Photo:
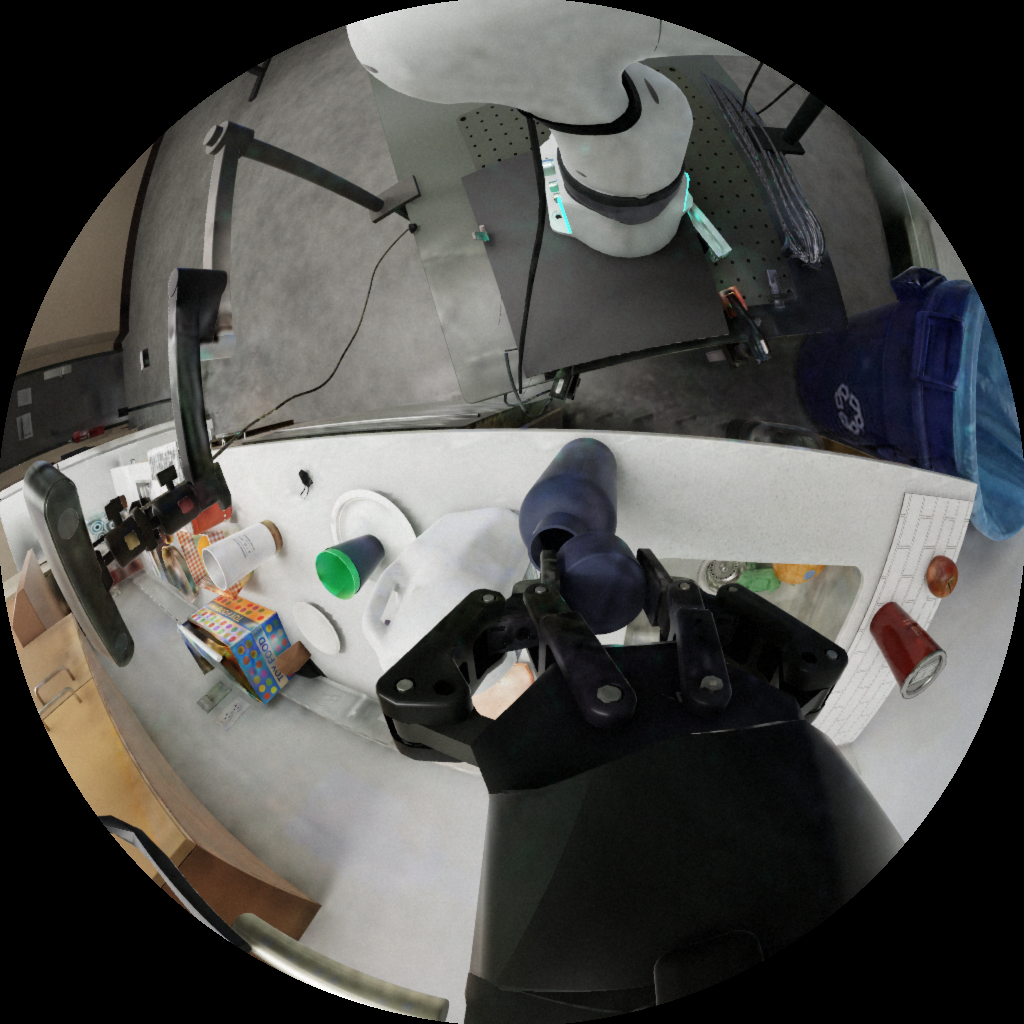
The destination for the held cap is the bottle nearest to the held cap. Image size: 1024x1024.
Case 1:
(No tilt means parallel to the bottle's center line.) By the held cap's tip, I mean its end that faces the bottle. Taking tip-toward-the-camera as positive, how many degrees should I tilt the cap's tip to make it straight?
7 degrees
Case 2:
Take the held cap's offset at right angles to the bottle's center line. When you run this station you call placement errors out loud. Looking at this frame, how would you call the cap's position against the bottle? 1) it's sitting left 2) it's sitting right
2
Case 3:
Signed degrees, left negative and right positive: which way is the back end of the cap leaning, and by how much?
+12°
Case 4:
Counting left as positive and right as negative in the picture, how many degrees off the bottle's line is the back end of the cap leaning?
-12°
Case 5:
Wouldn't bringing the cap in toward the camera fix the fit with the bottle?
No
